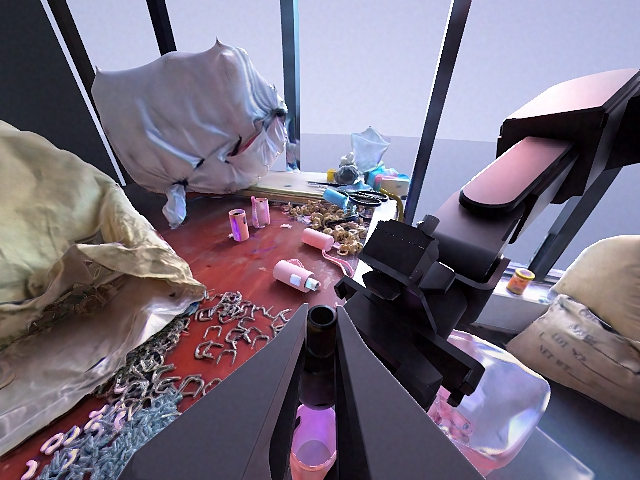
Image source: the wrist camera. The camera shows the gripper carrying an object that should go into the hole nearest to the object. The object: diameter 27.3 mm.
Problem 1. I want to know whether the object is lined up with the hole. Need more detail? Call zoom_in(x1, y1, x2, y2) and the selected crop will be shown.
zoom_in(220, 260, 440, 480)
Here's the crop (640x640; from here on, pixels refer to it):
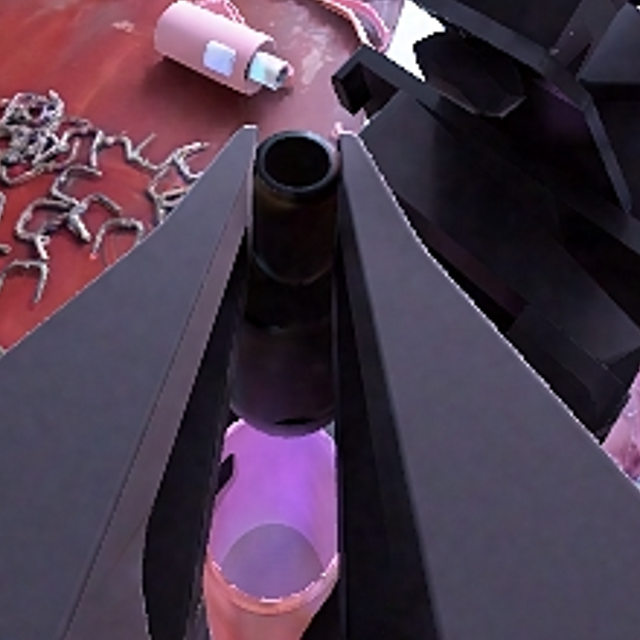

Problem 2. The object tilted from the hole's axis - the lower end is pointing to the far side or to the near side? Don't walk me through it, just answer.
near side

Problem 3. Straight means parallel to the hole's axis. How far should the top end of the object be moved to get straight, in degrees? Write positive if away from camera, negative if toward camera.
-3°

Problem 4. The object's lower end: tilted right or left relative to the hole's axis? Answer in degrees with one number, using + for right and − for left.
0

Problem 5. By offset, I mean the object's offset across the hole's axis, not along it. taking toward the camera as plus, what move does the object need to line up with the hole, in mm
+13.3 mm

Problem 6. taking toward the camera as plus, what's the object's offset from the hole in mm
-13.3 mm
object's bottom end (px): (287, 358)
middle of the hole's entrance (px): (274, 499)
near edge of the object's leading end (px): (286, 441)
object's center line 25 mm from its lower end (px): (291, 275)
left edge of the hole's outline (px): (202, 496)
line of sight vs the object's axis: 29°
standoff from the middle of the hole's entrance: 24.9 mm
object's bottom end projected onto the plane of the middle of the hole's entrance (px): (285, 420)
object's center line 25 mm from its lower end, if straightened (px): (290, 281)
